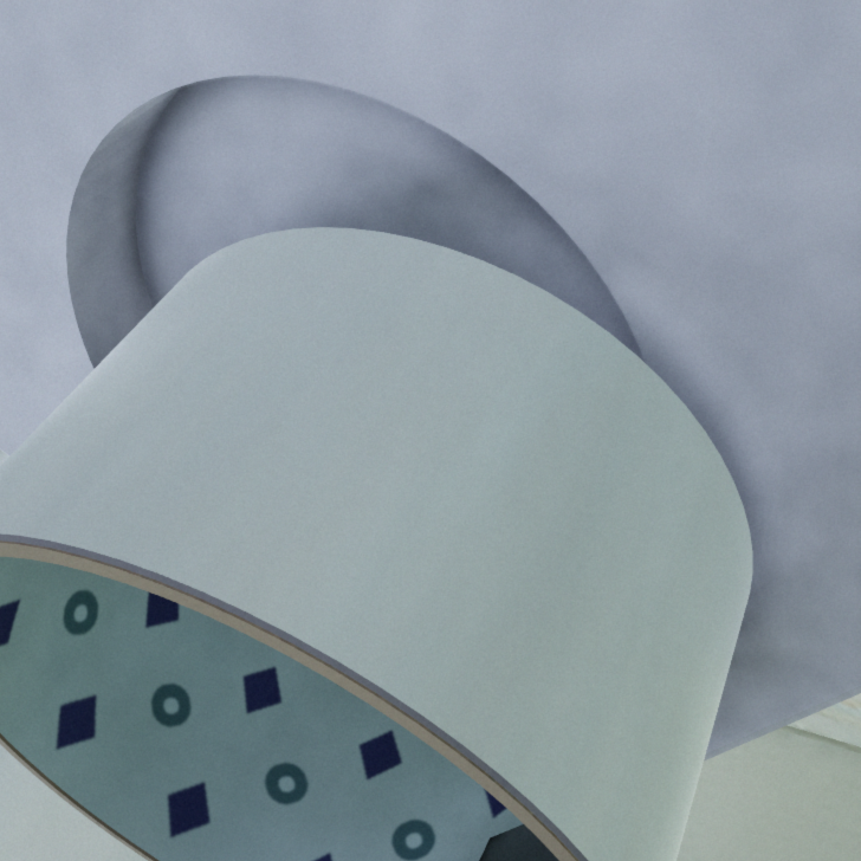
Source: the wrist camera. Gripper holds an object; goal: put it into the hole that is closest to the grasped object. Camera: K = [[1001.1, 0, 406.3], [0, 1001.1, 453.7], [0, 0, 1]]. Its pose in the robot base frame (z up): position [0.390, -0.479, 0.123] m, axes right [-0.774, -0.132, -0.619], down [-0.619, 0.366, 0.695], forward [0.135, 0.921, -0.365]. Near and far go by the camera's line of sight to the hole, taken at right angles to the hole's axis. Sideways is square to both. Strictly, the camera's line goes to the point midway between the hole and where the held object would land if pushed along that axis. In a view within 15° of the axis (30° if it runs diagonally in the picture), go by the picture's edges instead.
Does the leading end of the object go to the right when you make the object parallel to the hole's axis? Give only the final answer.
yes
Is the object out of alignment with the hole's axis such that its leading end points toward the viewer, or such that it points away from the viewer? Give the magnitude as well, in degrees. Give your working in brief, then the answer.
If it were straight, the object would be seen about 51° from end-on
It's seen about 55° from end-on
Its tail end leans 55 - 51 = 4° away from the viewer, so its leading end points toward the viewer
=> toward, 4 deg
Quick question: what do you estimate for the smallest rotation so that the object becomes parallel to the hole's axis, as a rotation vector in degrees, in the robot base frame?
[4, 2, 1]
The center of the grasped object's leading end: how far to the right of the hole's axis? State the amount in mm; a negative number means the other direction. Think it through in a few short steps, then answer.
Leading end at [423, 502], hole at [336, 403]
Gap along the axis ≈ 6.4 mm
Pushed straight in, it lands at [444, 470]
Its miss has a component of 126.8 px to the right
Scale that way ≈ 7.61 px/mm
Offset = 126.8 / 7.61 = 16.7 mm
=> +16.7
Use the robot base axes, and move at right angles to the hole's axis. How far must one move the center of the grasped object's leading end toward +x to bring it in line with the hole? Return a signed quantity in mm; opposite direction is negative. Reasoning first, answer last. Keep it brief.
Move to the right ≈ -16.7 mm, along [-0.99, 0.13, -0.10]
Move away from the viewer ≈ 1.8 mm, along [0.09, 0.94, 0.33]
x: -16.7 × -0.99 + 1.8 × 0.09 = 16.7 mm
=> +16.7
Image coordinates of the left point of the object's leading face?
[154, 322]
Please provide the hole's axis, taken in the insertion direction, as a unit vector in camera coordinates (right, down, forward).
[0.43, -0.62, 0.65]
